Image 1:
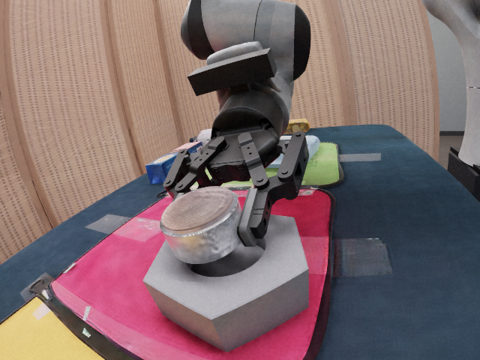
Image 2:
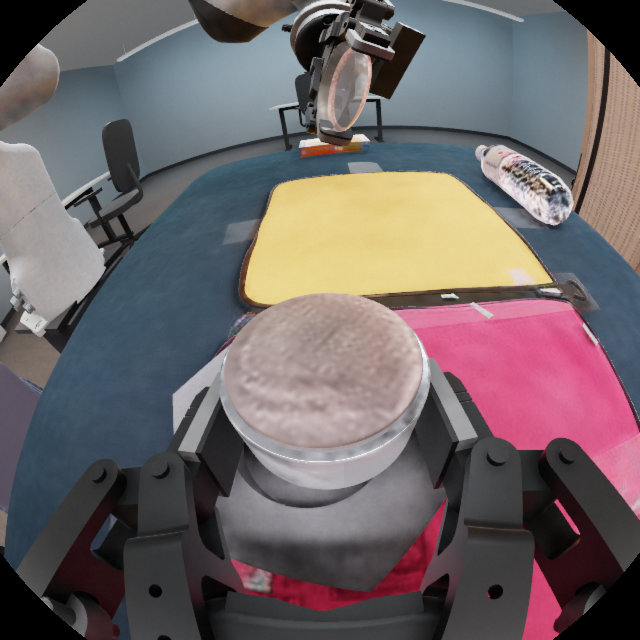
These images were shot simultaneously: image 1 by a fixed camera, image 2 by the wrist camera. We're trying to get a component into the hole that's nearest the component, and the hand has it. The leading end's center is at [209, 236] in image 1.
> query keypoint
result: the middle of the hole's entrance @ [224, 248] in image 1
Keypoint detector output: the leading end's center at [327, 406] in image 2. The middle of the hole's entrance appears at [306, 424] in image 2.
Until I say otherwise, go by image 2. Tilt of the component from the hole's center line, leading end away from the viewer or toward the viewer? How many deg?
Toward, 5.6°

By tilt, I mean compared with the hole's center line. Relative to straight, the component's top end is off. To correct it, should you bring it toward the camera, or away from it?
toward

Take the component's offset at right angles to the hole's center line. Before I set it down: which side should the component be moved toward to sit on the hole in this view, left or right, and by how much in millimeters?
Left, 9 millimeters

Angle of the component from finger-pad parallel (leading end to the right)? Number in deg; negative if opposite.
-0.8
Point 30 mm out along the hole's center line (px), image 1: [215, 214]
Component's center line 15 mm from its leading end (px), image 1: [202, 220]
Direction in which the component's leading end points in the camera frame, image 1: [0.27, 0.87, 0.41]
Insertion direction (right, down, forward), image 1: [0.18, 0.93, 0.33]
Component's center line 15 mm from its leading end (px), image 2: [324, 380]
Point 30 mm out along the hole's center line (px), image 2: [288, 387]
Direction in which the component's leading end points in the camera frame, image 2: [0.07, 0.75, 0.65]
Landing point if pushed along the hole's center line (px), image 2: [330, 418]
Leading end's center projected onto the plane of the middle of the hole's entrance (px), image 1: [212, 248]

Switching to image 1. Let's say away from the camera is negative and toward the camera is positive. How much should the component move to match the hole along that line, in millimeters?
+4 mm

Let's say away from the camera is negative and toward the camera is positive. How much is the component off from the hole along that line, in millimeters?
-4 mm

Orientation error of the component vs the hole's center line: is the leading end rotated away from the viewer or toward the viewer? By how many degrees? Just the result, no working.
Away, 4.0°

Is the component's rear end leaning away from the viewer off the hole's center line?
No
